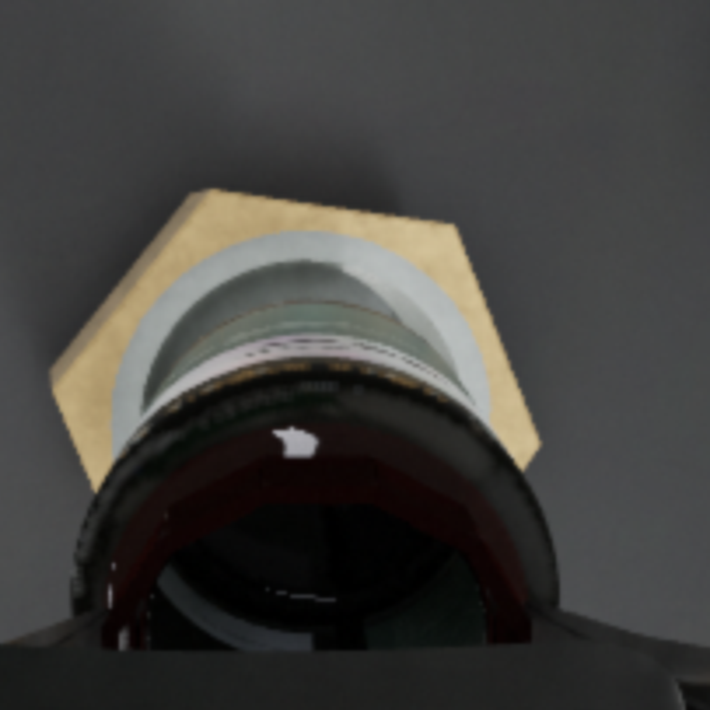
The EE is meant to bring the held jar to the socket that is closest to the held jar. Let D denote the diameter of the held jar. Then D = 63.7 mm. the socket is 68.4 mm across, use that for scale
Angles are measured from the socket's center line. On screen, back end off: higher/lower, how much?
Lower, 3.5°

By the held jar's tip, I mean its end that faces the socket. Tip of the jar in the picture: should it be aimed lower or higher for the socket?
lower

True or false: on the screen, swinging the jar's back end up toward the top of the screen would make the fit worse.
False

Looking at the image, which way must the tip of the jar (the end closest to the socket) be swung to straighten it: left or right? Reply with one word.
left

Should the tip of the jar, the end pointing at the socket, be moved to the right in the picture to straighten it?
No

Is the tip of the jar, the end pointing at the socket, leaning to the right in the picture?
Yes

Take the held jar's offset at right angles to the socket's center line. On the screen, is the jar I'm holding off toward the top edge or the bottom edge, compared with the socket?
bottom

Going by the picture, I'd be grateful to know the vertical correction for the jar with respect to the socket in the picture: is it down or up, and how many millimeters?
Up, 3.8 mm

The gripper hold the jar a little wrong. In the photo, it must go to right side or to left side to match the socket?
Right side

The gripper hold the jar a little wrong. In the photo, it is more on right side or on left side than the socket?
Left side
